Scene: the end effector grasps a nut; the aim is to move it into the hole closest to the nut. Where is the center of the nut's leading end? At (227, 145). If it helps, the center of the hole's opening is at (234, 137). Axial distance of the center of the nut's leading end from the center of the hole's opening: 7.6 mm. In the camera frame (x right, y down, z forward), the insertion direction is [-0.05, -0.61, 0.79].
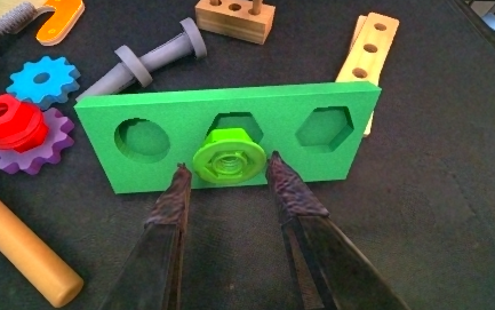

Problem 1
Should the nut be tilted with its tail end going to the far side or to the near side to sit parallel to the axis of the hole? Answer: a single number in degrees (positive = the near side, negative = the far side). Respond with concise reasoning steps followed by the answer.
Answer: If it were straight, the nut would be seen about 35° from end-on
It's seen about 49° from end-on
Its tail end leans 49 - 35 = 14° to the far side, so its leading end points to the near side
So: +14
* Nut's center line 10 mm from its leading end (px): (229, 161)
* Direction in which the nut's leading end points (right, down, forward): [-0.07, -0.78, 0.62]
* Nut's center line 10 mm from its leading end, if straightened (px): (228, 157)
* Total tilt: 14°
